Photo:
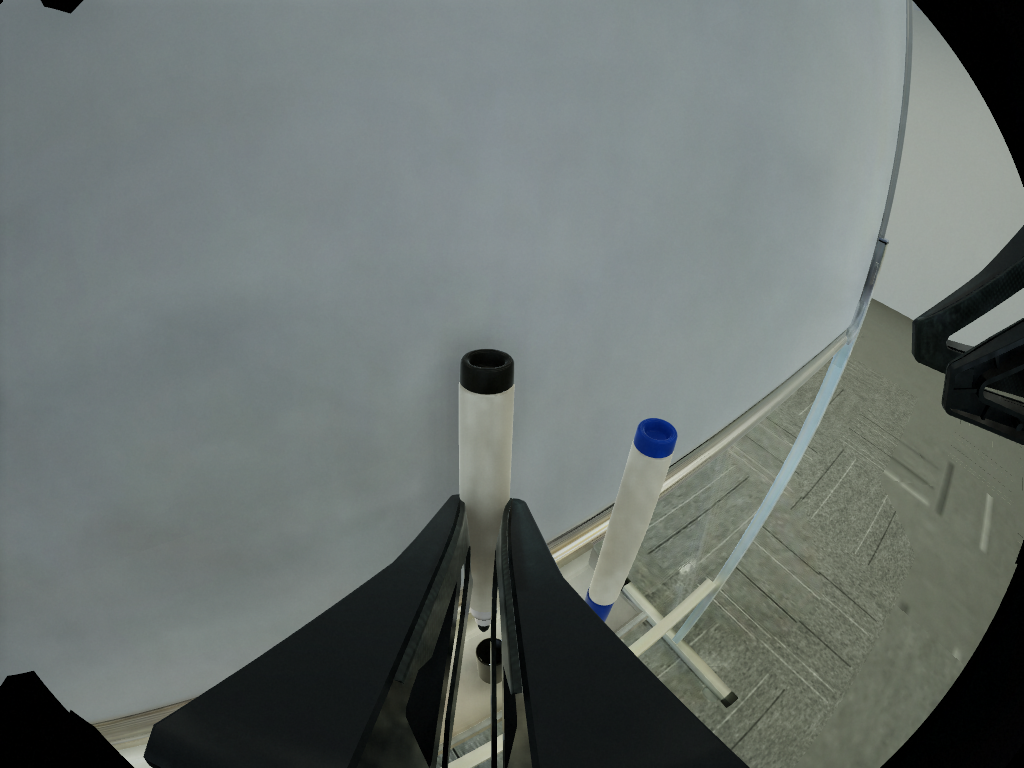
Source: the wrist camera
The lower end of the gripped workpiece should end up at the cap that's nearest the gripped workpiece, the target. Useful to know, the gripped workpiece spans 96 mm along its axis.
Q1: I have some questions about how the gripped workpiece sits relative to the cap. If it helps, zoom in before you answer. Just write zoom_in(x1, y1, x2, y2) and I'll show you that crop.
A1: zoom_in(420, 580, 550, 710)
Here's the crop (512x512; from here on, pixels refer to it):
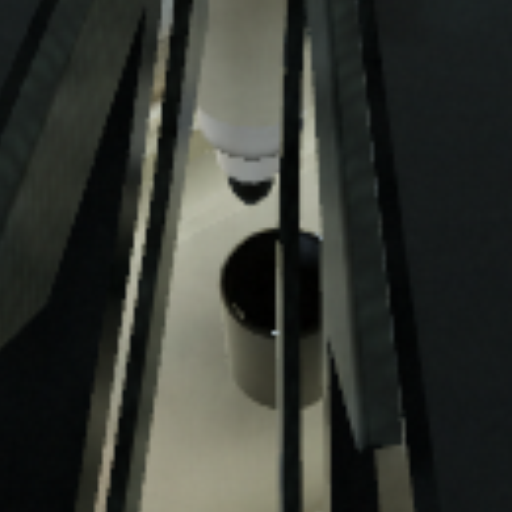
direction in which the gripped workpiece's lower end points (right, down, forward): [-0.05, 0.88, 0.48]

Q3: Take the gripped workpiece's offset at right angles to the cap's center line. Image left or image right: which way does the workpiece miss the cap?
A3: Image left

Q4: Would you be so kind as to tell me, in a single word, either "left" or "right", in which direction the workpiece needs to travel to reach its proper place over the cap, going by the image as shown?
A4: right
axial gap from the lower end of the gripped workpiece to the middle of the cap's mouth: 2.6 mm
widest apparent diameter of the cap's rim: 110 px
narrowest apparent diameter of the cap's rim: 96 px

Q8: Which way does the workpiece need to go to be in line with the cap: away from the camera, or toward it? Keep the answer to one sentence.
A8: It needs to go toward the camera.
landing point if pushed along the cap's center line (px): (251, 209)

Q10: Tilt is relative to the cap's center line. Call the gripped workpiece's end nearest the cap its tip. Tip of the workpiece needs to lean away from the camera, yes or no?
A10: Yes
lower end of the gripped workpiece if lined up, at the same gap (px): (284, 270)
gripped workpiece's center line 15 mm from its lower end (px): (251, 105)
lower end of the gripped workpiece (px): (251, 198)
